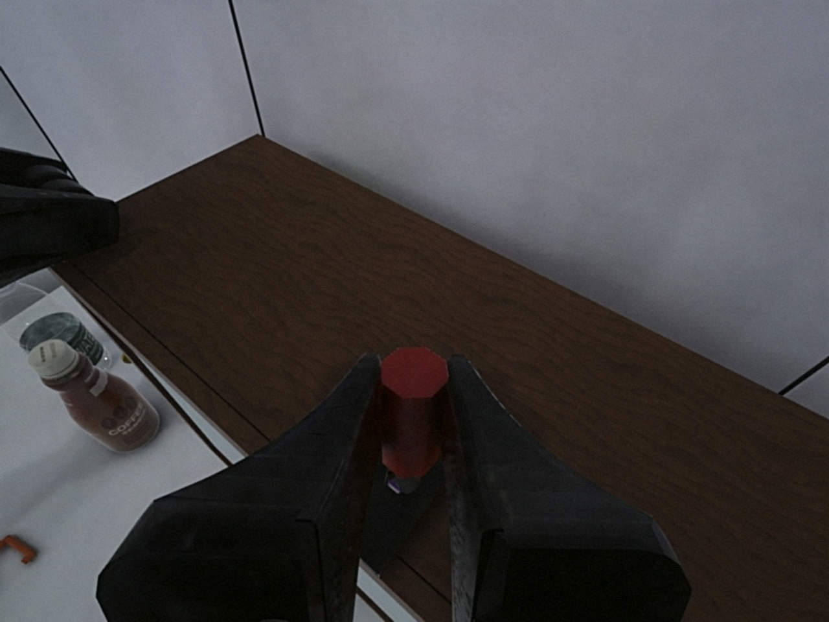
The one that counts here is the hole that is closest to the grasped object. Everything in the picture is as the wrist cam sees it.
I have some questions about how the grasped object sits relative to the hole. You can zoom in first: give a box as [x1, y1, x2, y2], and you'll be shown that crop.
[330, 420, 470, 560]
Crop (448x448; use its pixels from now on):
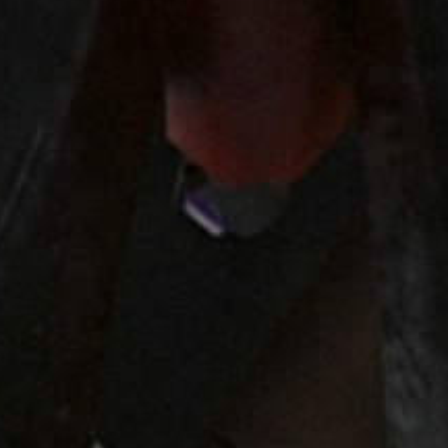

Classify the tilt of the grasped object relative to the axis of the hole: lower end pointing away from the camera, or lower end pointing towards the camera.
Towards

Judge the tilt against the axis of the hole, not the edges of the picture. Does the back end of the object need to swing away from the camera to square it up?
No

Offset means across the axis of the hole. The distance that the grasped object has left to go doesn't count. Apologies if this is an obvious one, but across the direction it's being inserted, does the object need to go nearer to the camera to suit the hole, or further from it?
further
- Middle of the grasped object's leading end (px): (246, 216)
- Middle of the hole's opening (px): (223, 181)
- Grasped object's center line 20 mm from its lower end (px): (252, 113)
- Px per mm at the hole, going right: 9.4
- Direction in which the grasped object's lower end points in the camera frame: [-0.04, 0.75, 0.66]
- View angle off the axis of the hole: 18.3 degrees
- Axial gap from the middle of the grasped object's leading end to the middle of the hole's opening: 3.7 mm
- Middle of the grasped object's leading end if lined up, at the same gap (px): (223, 169)
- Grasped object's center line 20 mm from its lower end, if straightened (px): (248, 147)
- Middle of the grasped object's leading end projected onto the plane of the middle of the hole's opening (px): (245, 228)
